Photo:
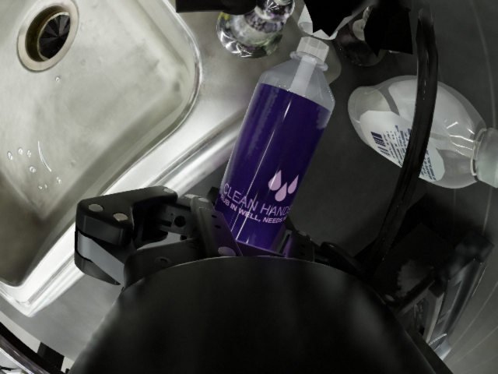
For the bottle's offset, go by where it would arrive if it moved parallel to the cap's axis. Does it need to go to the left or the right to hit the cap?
left
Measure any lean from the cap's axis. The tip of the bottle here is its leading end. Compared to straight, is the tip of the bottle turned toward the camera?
No
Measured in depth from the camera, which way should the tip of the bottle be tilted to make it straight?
Toward the camera
